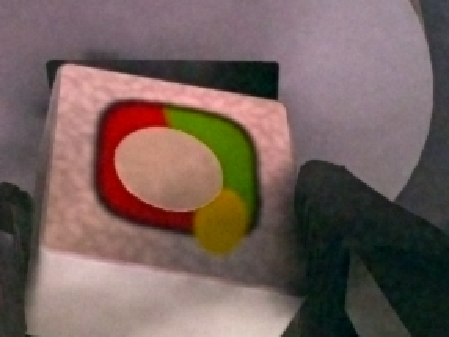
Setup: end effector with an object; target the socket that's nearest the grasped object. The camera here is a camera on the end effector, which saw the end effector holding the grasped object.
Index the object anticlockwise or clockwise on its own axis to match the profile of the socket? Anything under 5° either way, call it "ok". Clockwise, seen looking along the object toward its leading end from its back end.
Anticlockwise
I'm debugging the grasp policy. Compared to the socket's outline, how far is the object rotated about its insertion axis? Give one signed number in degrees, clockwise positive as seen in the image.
17°
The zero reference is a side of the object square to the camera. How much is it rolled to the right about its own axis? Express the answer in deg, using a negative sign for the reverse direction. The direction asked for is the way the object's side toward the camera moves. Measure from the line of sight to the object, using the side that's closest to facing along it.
13
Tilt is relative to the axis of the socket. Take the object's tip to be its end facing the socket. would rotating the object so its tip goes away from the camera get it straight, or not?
yes
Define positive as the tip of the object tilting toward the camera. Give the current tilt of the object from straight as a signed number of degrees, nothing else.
8
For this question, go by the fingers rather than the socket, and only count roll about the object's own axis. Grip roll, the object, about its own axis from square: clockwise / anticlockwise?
Clockwise
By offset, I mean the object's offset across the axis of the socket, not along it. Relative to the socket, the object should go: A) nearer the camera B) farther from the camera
B
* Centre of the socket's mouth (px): (161, 115)
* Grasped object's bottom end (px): (158, 124)
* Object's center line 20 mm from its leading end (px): (156, 219)
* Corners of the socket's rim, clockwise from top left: (44, 58), (279, 60), (274, 170), (59, 163)
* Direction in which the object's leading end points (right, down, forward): [0.09, -0.75, 0.65]
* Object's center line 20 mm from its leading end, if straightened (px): (143, 204)
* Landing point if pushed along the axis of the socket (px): (162, 104)
